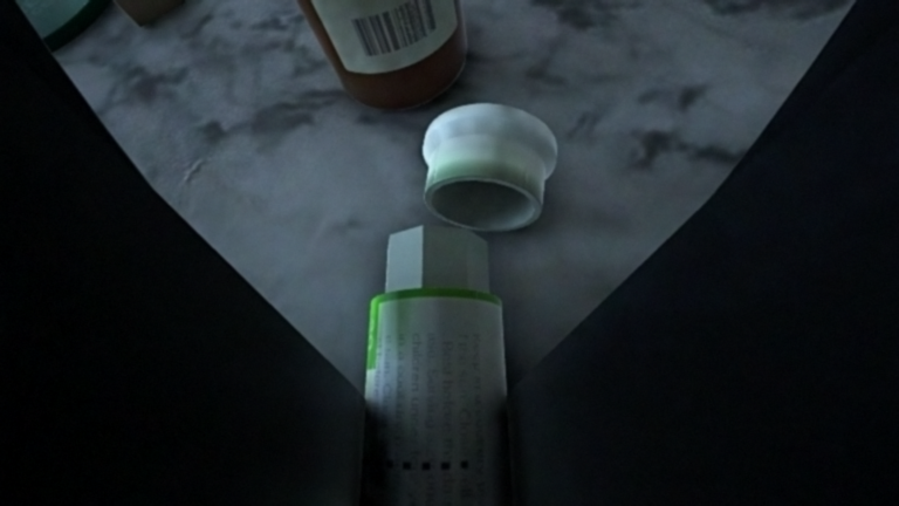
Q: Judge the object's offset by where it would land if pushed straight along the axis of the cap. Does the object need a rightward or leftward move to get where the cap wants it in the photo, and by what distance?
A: Rightward, 9.4 mm
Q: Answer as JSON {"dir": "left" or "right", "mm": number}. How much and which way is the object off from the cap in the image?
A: {"dir": "left", "mm": 9.4}
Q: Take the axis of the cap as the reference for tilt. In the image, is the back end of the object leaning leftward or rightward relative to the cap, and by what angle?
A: Rightward, 9°
